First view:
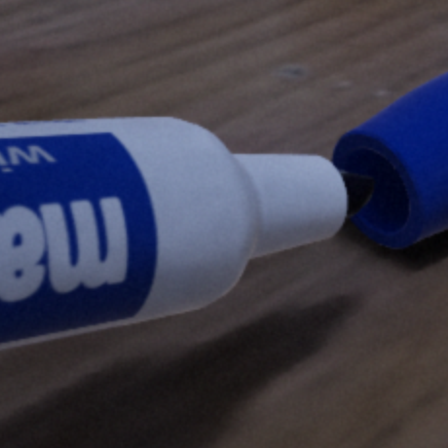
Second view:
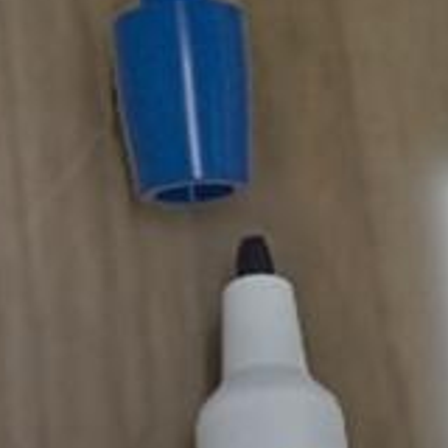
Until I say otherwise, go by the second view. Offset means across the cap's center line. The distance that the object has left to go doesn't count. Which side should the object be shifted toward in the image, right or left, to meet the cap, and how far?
Left, 6.4 mm
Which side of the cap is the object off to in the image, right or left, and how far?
Right, 6.4 mm
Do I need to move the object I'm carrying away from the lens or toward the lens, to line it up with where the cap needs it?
I need to move it away from the lens.
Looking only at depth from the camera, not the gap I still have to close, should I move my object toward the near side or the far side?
Toward the far side.
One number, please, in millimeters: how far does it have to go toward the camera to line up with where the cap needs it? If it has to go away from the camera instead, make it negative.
-5.3 mm
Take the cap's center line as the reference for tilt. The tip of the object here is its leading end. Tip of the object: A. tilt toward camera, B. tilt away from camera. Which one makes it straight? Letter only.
A
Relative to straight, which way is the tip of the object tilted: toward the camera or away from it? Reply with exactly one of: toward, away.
away
